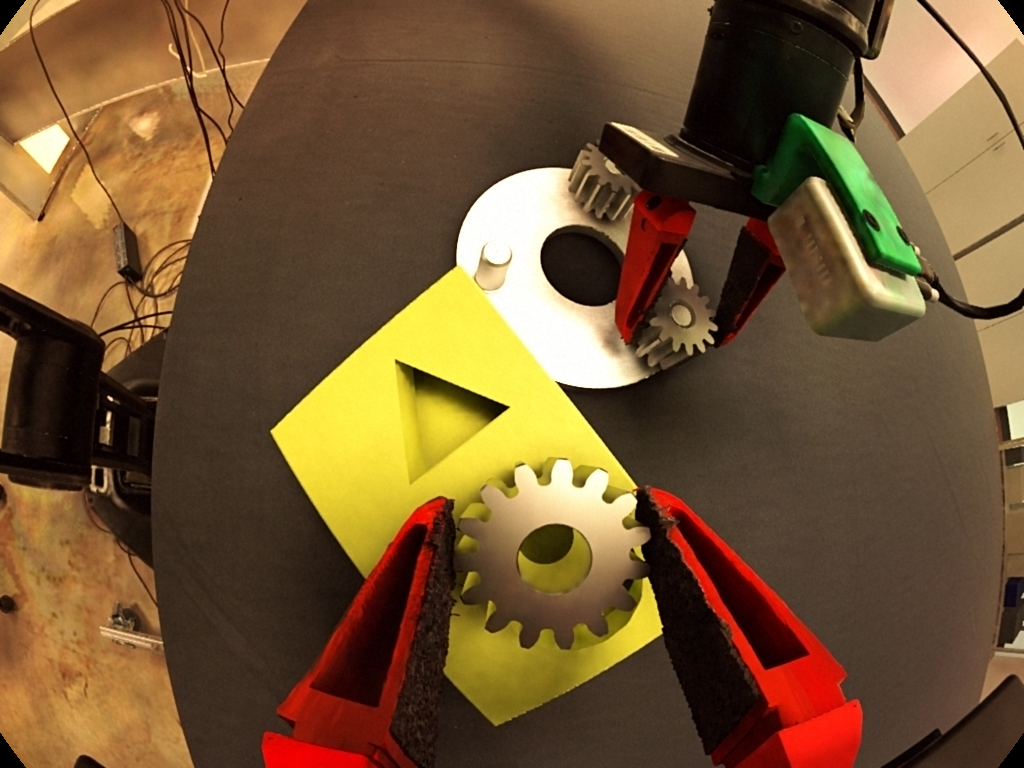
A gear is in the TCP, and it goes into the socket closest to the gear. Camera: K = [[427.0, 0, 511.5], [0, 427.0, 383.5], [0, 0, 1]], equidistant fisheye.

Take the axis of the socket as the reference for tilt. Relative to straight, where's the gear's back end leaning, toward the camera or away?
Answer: It's leaning toward the camera.
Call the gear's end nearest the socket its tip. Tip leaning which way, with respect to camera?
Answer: Away from the camera.
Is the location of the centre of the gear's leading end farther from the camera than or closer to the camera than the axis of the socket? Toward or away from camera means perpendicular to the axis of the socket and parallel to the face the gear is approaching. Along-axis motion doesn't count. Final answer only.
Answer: closer
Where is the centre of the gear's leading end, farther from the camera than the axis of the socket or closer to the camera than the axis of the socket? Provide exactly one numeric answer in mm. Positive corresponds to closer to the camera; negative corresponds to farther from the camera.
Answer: 17
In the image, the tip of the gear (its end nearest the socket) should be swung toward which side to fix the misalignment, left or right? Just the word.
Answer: right
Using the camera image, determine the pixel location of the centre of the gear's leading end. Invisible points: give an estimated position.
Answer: (545, 536)
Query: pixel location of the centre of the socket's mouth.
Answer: (568, 587)
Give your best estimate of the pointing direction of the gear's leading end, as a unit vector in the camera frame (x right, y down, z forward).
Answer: [0.00, 0.16, 0.99]
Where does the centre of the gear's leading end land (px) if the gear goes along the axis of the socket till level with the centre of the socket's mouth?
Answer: (546, 529)
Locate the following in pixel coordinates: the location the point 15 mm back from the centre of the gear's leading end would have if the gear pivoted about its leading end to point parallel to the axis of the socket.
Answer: (541, 554)
